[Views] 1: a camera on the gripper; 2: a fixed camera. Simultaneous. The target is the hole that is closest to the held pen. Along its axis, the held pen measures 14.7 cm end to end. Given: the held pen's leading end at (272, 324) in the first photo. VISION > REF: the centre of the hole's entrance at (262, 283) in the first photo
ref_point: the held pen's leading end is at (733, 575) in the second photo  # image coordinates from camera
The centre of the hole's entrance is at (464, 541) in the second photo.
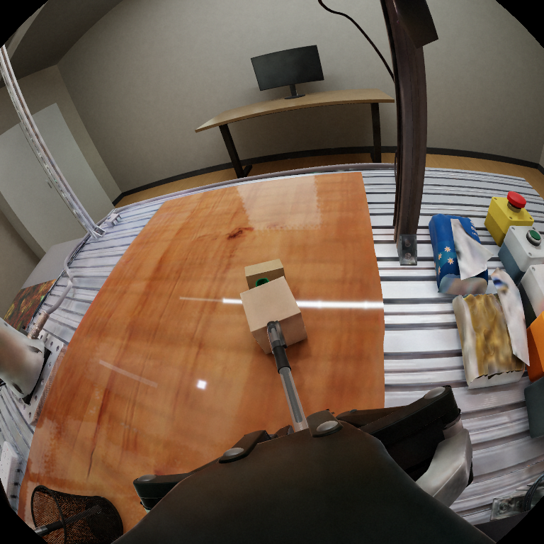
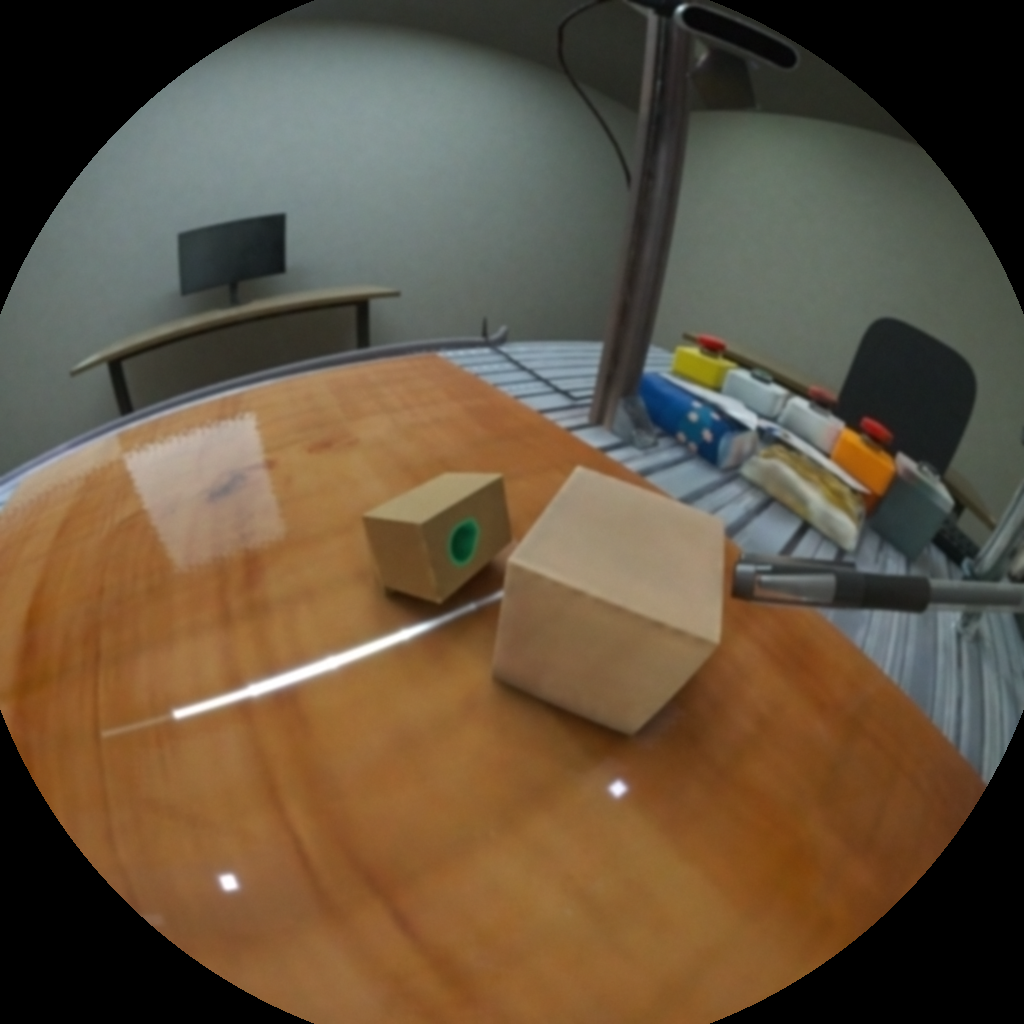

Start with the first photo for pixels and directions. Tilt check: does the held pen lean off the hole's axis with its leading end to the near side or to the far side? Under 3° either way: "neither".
neither
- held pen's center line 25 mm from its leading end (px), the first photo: (276, 339)
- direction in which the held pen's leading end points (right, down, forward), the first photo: [-0.16, -0.41, 0.90]
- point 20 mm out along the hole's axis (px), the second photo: (508, 547)
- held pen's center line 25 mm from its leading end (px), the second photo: (811, 583)
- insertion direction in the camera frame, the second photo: [-0.85, -0.07, 0.52]
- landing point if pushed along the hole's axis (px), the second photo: (464, 541)
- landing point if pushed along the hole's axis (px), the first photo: (262, 283)
